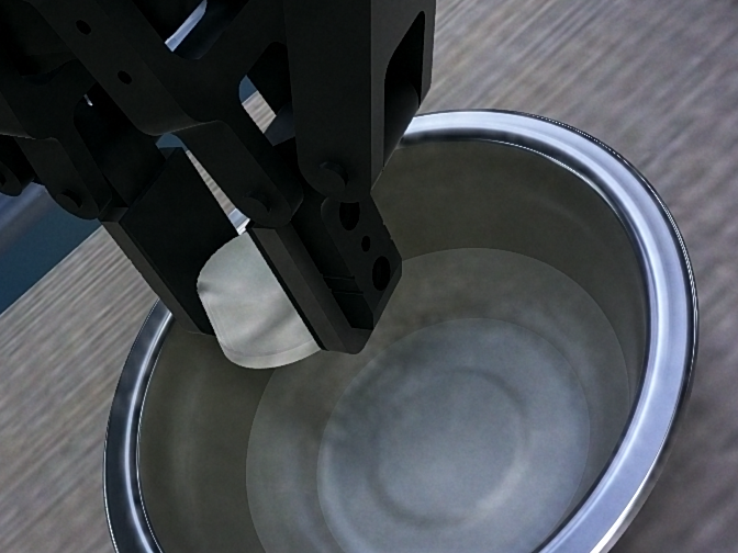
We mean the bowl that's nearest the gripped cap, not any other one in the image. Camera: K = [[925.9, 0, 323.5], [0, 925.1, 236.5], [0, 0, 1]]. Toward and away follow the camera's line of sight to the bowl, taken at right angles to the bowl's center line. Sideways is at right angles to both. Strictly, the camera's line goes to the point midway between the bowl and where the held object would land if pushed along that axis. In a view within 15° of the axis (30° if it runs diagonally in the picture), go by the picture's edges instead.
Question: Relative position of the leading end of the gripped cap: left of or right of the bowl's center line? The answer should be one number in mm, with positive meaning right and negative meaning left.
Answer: -7.4

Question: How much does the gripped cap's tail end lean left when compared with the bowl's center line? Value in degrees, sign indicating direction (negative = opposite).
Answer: -16

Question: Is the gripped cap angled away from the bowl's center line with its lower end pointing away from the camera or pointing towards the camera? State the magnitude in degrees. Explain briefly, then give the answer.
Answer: If it were straight, the gripped cap would be seen about 47° from end-on
It's seen about 57° from end-on
Its tail end leans 57 - 47 = 10° away from the camera, so its lower end points towards the camera
=> Towards, 10 degrees

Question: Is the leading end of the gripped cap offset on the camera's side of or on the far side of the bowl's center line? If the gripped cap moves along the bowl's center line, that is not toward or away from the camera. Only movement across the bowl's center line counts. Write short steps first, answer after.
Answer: Lower end at (288, 319), bowl at (359, 345)
Gap along the axis ≈ 10.4 mm
Pushed straight in, it lands at (312, 344)
Its miss has a component of 32.1 px away from the camera
Scale that way ≈ 3.34 px/mm
Offset = 32.1 / 3.34 = 9.6 mm
=> Far side

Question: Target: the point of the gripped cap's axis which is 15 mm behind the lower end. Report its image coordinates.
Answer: (263, 262)

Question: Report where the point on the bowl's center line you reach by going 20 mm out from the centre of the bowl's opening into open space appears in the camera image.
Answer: (313, 293)
